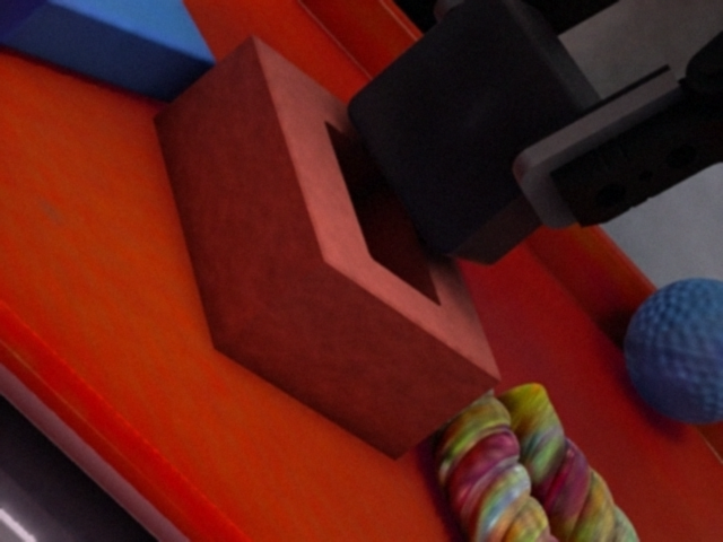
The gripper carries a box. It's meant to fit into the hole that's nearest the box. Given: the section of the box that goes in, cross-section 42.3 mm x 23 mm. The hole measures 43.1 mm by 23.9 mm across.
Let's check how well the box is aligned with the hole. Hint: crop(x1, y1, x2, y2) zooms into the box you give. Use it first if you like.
crop(270, 0, 640, 370)
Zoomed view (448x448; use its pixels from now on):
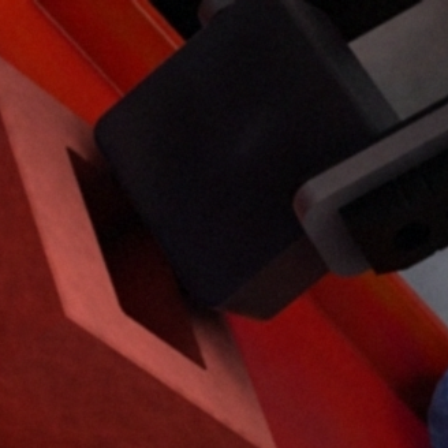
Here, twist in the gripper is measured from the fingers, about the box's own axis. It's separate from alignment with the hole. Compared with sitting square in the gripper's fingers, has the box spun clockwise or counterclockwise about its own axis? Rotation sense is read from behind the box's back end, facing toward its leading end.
Counterclockwise
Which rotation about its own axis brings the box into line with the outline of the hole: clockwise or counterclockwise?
Clockwise
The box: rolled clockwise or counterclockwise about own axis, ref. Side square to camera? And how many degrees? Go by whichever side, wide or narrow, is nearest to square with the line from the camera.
Clockwise, 25 deg
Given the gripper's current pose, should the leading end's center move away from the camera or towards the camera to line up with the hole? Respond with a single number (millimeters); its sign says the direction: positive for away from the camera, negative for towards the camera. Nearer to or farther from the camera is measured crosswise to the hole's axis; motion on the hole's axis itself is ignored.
-16
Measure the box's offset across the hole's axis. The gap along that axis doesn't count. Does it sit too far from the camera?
Yes.
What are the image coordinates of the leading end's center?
[171, 230]
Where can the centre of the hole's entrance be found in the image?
[135, 256]
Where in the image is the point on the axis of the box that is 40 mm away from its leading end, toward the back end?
[341, 87]
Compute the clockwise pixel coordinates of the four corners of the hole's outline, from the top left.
[64, 143], [148, 206], [209, 373], [121, 312]
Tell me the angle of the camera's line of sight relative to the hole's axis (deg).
72 deg
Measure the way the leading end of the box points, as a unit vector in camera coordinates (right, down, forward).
[-0.73, 0.61, 0.33]
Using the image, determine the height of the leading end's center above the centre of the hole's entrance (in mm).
3 mm
